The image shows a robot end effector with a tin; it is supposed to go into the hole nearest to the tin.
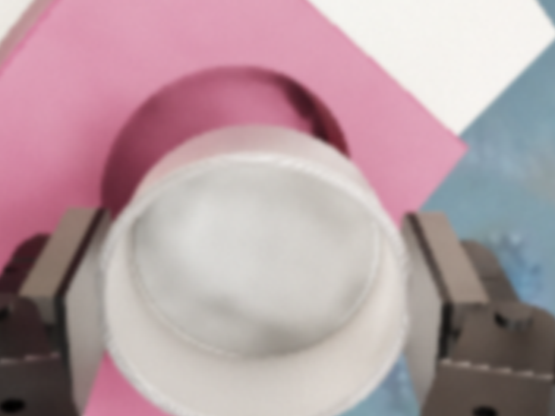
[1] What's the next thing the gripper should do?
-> Tilt the tin's back end 16 deg right and 3 deg up in the image, pivoting on its leading end. Move the tin 1 mm left and 5 mm up in the image. Then guide it straight in.

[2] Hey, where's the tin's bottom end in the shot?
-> (254, 248)

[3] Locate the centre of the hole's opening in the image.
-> (230, 193)

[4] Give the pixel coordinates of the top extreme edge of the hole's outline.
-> (228, 65)

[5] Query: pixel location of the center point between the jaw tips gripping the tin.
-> (255, 272)

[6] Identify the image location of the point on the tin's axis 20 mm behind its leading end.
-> (254, 302)

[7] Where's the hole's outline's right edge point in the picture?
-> (352, 181)

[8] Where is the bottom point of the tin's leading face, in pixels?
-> (256, 360)

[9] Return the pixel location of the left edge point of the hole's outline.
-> (100, 205)

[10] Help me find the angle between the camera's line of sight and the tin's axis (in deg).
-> 25 deg

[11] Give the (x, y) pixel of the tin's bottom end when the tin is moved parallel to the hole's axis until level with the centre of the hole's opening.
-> (234, 219)

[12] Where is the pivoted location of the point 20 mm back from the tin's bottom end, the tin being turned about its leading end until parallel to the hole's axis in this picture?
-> (288, 294)

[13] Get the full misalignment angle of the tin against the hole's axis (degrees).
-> 16 deg
